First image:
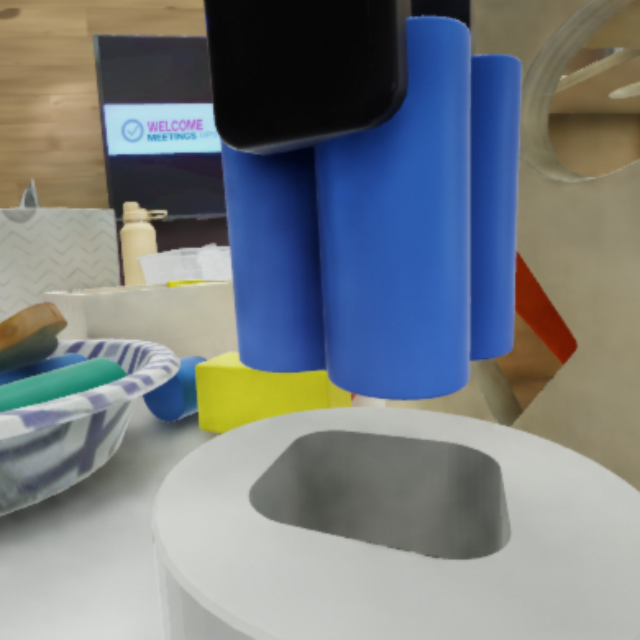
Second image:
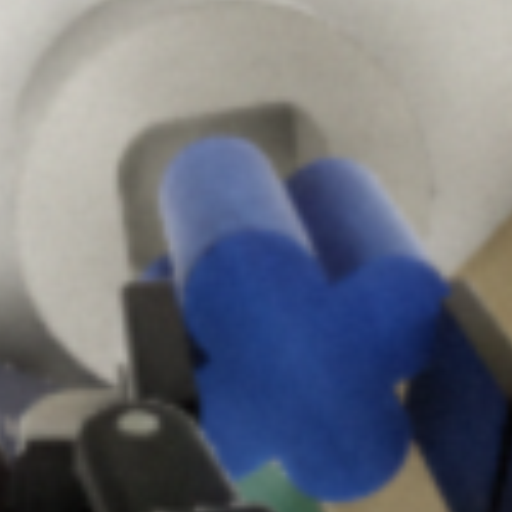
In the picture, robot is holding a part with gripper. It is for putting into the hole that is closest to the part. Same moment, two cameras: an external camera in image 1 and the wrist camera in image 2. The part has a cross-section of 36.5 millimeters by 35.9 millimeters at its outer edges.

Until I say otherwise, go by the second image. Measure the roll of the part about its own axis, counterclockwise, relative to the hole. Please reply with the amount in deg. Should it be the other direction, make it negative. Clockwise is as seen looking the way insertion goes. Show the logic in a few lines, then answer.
Across its leading end, its midline runs from (148, 235) to (366, 277)
Matched to the hole, that would run from (146, 273) to (371, 240)
So it's rolled about 20° clockwise
Final answer: -20
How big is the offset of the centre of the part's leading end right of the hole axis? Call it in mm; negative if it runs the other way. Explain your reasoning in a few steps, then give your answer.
Leading end at (259, 256), hole at (230, 216)
Gap along the axis ≈ 21.1 mm
Pushed straight in, it lands at (232, 214)
Its miss has a component of 2.6 px right
Scale that way ≈ 5.71 px/mm
Offset = 2.6 / 5.71 = 0.5 mm
Final answer: 0.5
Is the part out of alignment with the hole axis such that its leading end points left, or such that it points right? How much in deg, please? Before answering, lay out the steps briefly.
Leading end at (259, 256)
30 mm back along its center line: (291, 340)
If it were straight, that would be at (307, 333)
The difference has a component of 15.3 px left
At about 7.15 px/mm, that's 15.3 / 7.15 = 2.1 mm
Its tail end leans asin(2.1 / 30) = 4° that way, so its leading end points right
Final answer: 4° right
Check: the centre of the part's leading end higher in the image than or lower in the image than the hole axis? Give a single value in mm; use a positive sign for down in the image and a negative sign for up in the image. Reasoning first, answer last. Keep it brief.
Leading end at (259, 256), hole at (230, 216)
Gap along the axis ≈ 21.1 mm
Pushed straight in, it lands at (232, 214)
Its miss has a component of 1.7 px up in the image
Scale that way ≈ 5.58 px/mm
Offset = 1.7 / 5.58 = 0.3 mm
Final answer: -0.3
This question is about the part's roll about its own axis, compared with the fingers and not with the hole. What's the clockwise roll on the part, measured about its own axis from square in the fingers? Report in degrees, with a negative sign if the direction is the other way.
11
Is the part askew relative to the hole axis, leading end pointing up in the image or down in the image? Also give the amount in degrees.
2° up
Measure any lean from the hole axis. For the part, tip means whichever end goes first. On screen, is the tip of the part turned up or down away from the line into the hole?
up
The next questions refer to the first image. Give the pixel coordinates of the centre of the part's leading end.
(370, 351)
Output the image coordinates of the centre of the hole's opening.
(377, 476)
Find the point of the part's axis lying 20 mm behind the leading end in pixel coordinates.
(366, 226)
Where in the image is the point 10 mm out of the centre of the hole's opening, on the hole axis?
(374, 418)
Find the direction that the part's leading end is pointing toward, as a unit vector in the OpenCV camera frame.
[0.08, 0.98, 0.18]
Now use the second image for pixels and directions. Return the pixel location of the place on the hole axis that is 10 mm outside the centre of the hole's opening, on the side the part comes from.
(242, 235)
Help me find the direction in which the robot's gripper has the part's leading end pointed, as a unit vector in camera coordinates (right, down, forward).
[0.04, -0.37, 0.93]
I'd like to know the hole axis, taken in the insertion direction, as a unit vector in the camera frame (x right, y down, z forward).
[-0.03, -0.34, 0.94]
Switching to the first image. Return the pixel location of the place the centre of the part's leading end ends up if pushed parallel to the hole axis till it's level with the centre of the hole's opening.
(376, 474)
